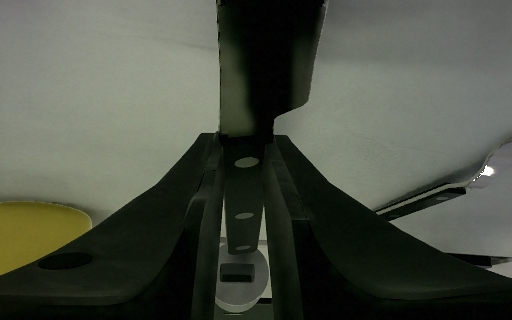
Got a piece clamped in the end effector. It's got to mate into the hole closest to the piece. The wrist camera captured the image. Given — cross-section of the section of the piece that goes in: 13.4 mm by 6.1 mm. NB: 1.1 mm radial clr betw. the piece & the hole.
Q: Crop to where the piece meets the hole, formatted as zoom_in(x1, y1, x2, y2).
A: zoom_in(190, 180, 310, 300)
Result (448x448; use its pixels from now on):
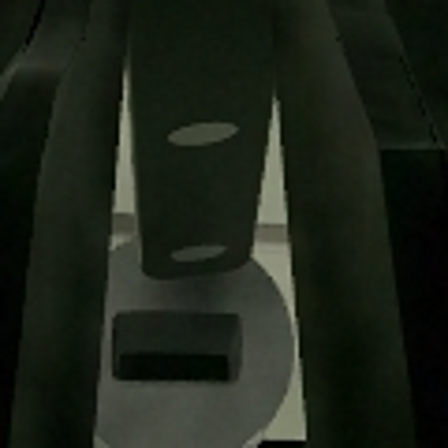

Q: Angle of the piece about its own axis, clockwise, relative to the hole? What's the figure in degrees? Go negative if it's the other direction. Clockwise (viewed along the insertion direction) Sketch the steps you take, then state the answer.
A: Across its leading end, its midline runs from (159,261) to (227,252)
Matched to the hole, that would run from (158,255) to (228,257)
So it's rolled about 9° anticlockwise
Answer: -9

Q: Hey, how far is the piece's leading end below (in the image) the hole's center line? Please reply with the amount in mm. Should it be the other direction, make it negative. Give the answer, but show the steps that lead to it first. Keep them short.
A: Leading end at (193,256), hole at (176,346)
Gap along the axis ≈ 1.2 mm
Pushed straight in, it lands at (193,258)
Its miss has a component of 88.2 px toward the top of the picture
Scale that way ≈ 8.35 px/mm
Offset = 88.2 / 8.35 = 10.6 mm
Answer: -10.6

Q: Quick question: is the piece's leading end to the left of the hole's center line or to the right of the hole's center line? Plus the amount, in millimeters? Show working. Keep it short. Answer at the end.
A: Leading end at (193,256), hole at (176,346)
Gap along the axis ≈ 1.2 mm
Pushed straight in, it lands at (193,258)
Its miss has a component of 15.5 px to the right
Scale that way ≈ 8.29 px/mm
Offset = 15.5 / 8.29 = 1.9 mm
Answer: Right, 1.9 mm

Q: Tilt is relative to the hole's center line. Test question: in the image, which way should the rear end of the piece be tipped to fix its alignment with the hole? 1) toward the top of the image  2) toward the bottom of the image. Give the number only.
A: 2
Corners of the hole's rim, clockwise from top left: (112,310), (242,312), (241,383), (110,381)
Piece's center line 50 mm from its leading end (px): (199,131)
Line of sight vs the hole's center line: 8 deg
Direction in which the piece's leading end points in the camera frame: [-0.04, 0.40, 0.91]
